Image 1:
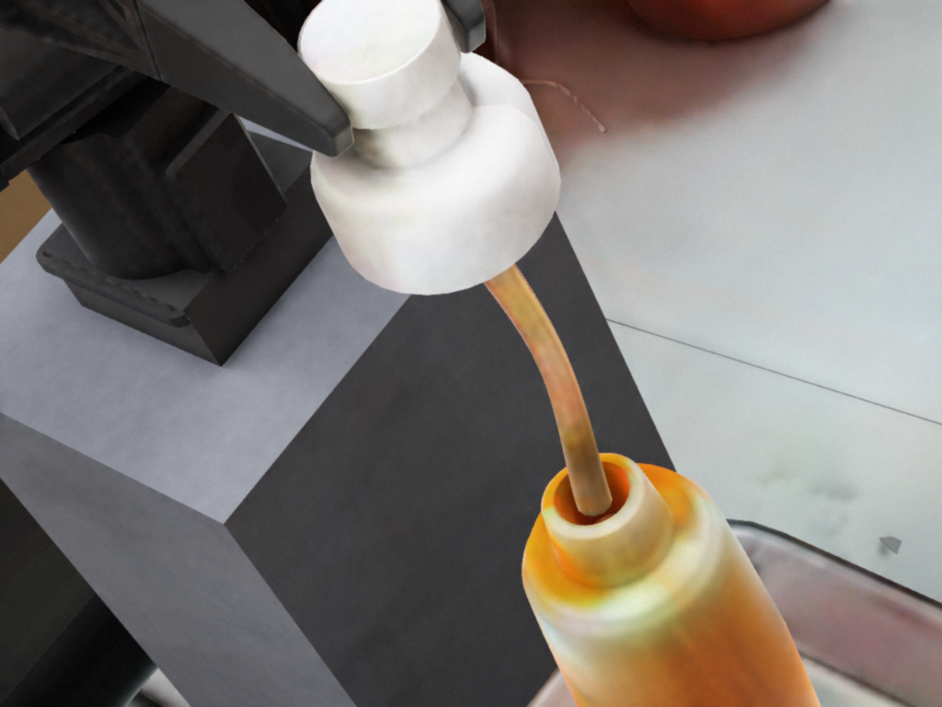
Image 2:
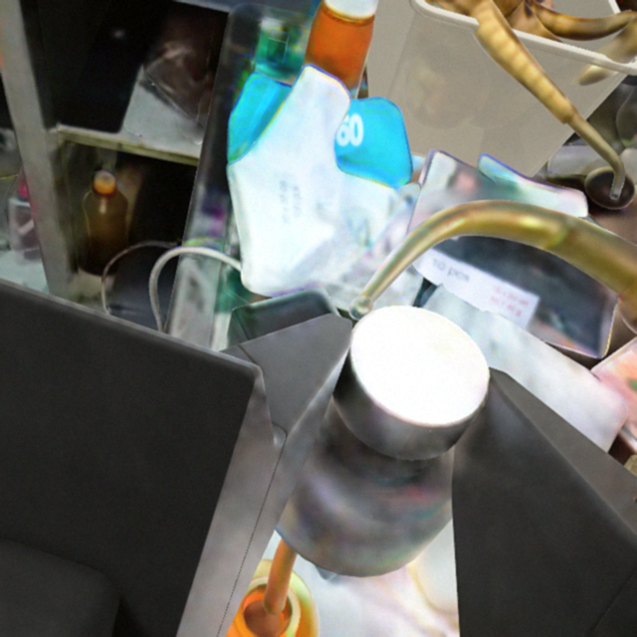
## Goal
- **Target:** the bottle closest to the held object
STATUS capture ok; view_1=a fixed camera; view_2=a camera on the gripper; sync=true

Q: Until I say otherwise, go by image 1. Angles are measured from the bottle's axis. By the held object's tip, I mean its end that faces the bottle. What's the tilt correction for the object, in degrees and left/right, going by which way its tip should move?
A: 2° right
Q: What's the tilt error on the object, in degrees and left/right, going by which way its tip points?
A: 2° left
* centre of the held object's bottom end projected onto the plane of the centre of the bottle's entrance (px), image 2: [273, 603]
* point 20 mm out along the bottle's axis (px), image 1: [559, 431]
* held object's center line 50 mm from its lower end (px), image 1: [525, 347]
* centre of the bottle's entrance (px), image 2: [267, 610]
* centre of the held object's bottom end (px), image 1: [595, 503]
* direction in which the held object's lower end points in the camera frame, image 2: [-0.22, 0.63, 0.75]
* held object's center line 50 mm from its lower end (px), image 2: [306, 543]
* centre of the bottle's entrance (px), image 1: [592, 494]
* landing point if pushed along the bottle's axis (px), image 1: [595, 504]
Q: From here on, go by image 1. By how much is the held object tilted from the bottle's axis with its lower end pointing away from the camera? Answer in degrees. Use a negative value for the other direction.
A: 4
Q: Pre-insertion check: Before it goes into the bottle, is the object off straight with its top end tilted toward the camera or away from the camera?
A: Its top end is tilted 4° toward the camera.
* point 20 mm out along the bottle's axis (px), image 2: [277, 596]
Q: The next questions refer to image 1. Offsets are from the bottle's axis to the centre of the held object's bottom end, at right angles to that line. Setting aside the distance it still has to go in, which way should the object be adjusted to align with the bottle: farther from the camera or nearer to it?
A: Farther
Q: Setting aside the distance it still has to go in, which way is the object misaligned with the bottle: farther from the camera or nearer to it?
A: Nearer
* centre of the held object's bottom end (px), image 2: [273, 603]
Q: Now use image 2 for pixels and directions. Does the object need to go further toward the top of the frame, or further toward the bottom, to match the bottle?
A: Further toward the bottom
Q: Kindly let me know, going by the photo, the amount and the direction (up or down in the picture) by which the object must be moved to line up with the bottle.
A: Down, 2 mm
